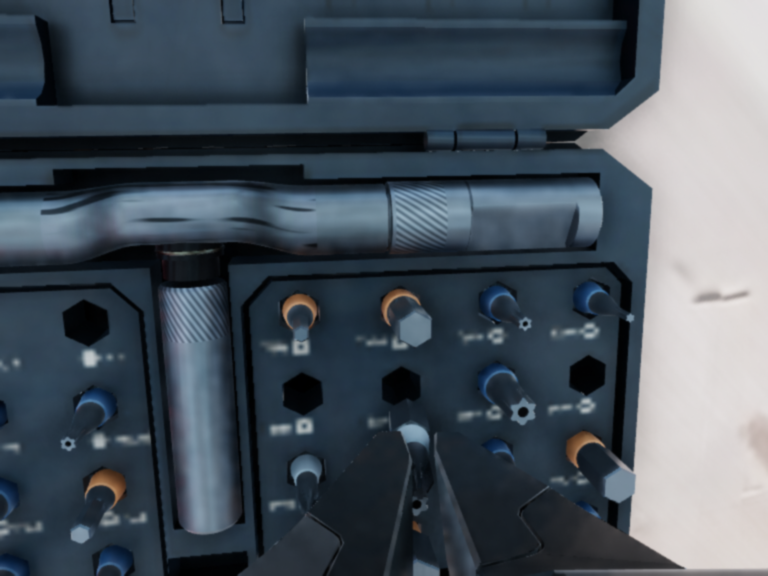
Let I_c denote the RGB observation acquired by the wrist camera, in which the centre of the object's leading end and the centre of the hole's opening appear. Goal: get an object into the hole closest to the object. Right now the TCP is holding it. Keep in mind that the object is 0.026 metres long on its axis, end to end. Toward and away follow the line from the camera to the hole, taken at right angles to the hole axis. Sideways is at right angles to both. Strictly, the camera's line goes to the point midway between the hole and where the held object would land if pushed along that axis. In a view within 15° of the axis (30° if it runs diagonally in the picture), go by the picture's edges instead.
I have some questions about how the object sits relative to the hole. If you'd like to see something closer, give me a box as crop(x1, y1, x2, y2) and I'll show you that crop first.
crop(320, 340, 490, 510)
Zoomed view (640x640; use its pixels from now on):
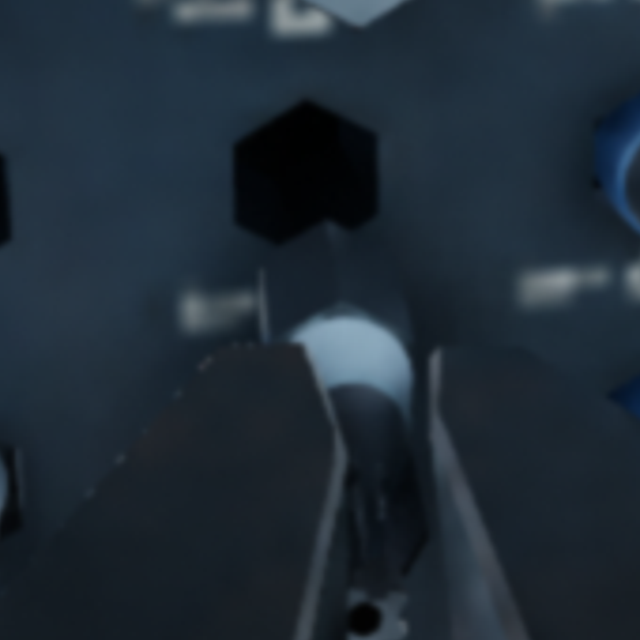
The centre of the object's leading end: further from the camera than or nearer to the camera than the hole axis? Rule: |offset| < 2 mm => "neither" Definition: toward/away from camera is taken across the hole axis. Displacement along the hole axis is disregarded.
further
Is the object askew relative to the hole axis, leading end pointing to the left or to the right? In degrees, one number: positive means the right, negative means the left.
6
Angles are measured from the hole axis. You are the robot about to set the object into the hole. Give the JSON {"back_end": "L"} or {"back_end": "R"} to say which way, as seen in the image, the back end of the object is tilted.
{"back_end": "L"}
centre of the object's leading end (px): [326, 285]
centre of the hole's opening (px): [307, 178]
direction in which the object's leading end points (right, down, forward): [-0.04, -0.24, 0.97]
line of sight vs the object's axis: 26°
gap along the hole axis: 3 mm
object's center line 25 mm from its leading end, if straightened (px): [438, 543]
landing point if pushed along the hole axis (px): [316, 262]
